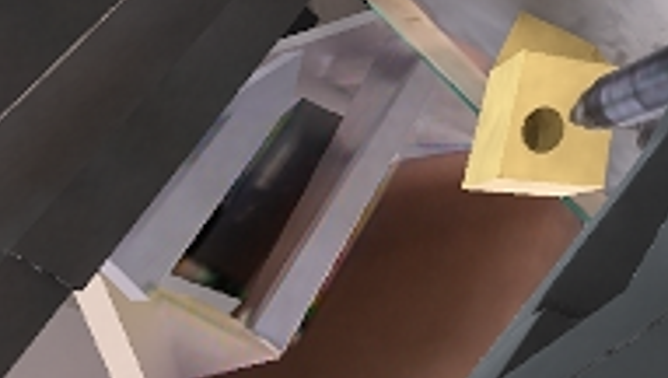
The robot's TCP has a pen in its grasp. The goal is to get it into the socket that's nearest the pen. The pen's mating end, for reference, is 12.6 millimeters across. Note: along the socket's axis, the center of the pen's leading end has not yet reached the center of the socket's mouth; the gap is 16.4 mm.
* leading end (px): (572, 117)
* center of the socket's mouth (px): (543, 129)
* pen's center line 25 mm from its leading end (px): (605, 104)
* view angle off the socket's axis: 20°
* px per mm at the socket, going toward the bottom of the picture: 3.3
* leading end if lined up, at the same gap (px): (562, 122)
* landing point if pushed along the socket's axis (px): (552, 125)
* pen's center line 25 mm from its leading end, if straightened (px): (606, 104)
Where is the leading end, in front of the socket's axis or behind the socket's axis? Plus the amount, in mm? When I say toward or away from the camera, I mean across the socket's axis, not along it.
behind, 3.2 mm
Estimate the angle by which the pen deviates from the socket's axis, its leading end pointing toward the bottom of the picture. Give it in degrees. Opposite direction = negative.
0
